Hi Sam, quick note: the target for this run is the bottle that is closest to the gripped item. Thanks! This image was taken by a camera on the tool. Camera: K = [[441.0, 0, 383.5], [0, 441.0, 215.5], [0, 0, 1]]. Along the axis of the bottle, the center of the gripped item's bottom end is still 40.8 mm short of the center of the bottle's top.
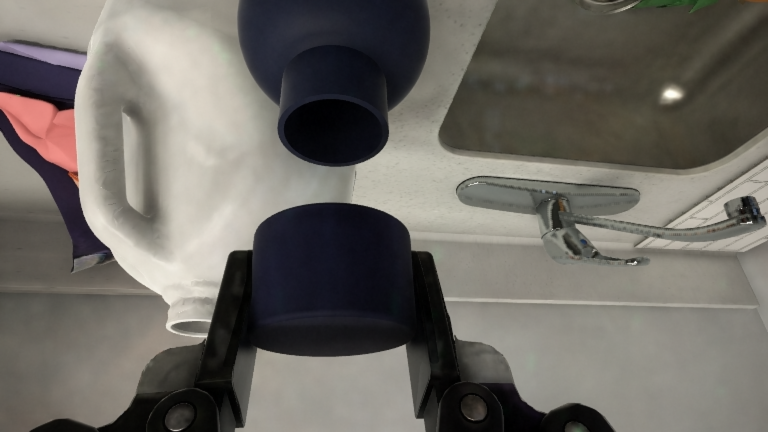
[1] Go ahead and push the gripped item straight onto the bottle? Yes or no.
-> No. Shift the gripped item 0.5 mm to the left and 4.1 mm away from the viewer. Then guide it straight on.
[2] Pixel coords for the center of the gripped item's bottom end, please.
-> (333, 239)
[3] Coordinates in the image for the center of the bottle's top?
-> (333, 134)
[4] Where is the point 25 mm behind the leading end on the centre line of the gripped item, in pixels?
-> (332, 330)
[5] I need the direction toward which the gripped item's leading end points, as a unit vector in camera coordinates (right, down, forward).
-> [-0.05, -0.87, 0.48]
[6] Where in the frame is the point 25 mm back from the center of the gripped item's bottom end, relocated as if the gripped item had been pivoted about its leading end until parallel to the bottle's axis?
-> (332, 329)
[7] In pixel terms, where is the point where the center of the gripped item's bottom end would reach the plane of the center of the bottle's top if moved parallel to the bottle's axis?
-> (335, 126)
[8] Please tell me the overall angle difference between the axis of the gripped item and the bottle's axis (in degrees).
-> 1 degree
